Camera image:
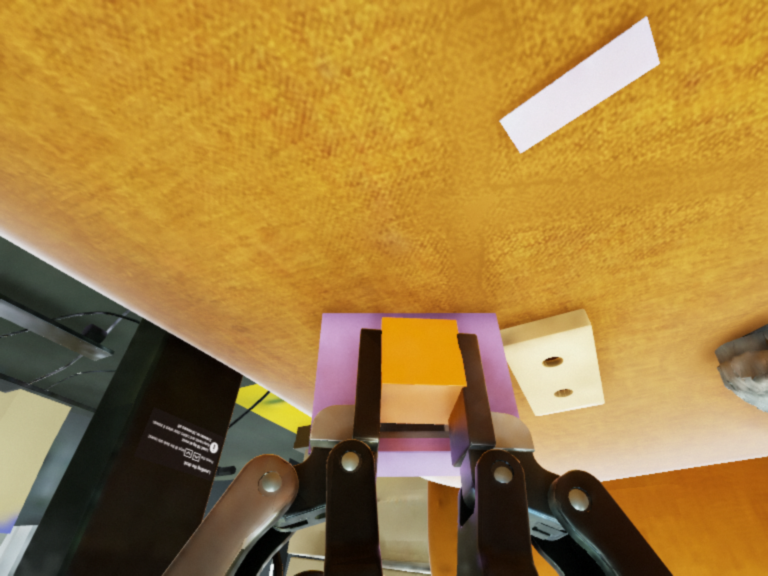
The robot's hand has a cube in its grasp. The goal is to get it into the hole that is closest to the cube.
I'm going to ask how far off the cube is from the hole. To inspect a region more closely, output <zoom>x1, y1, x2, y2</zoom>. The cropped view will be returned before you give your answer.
<zoom>350, 340, 510, 500</zoom>
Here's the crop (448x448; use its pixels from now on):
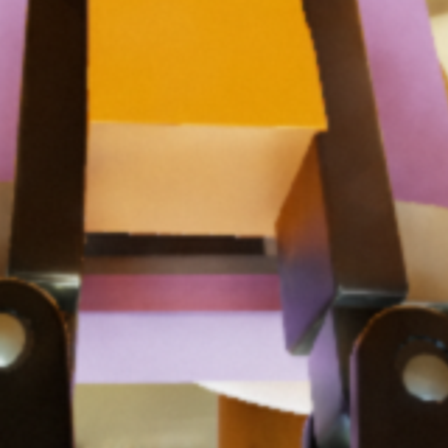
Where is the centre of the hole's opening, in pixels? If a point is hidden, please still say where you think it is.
(172, 154)
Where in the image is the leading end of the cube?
(176, 141)
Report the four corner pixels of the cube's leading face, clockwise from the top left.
(79, 54), (263, 60), (285, 238), (77, 232)
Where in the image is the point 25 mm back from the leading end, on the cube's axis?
(200, 27)
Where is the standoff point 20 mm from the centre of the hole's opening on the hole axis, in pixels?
(183, 87)
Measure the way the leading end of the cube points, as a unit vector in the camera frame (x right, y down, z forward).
[-0.06, 0.69, 0.72]
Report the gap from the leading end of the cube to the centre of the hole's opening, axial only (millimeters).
13 mm
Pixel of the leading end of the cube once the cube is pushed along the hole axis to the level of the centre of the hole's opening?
(169, 182)
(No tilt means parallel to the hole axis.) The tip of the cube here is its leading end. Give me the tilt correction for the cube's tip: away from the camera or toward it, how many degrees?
Away from the camera, 6°
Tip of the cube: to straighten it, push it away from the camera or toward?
Away
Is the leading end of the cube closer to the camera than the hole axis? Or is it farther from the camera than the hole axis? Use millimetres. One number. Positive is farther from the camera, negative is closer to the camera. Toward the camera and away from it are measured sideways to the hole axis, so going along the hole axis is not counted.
-4
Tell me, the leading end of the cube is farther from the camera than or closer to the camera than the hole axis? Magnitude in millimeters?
closer, 4 mm
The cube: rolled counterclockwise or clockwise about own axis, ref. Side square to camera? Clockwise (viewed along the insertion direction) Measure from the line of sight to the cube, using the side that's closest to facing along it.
counterclockwise
